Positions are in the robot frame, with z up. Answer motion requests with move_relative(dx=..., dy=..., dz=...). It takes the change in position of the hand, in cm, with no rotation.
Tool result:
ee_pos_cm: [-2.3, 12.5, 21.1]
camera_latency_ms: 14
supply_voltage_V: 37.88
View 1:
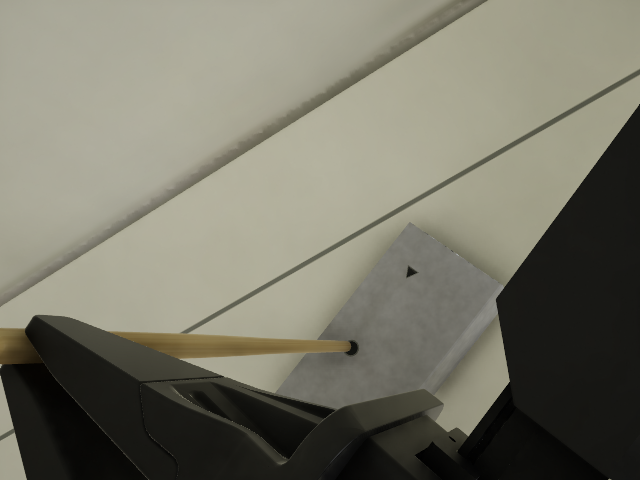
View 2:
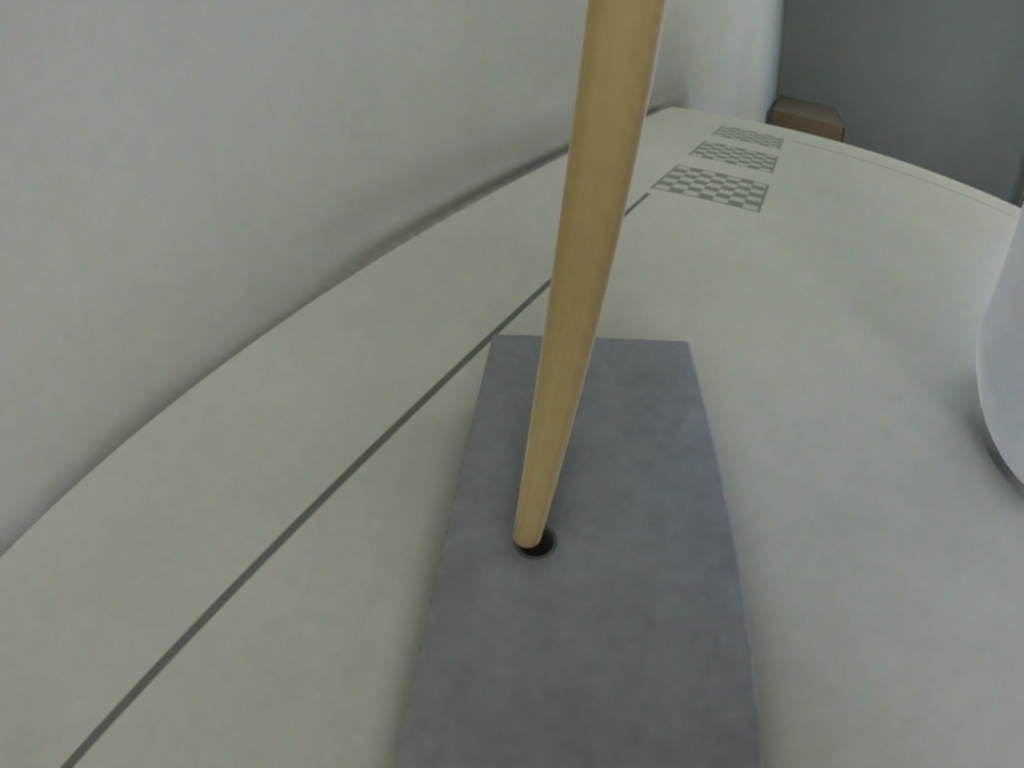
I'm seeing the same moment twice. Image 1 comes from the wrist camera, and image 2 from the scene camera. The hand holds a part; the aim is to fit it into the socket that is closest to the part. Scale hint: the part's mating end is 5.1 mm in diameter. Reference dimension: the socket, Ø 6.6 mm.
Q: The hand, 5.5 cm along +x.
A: move_relative(dx=5.5, dy=0.0, dz=0.0)
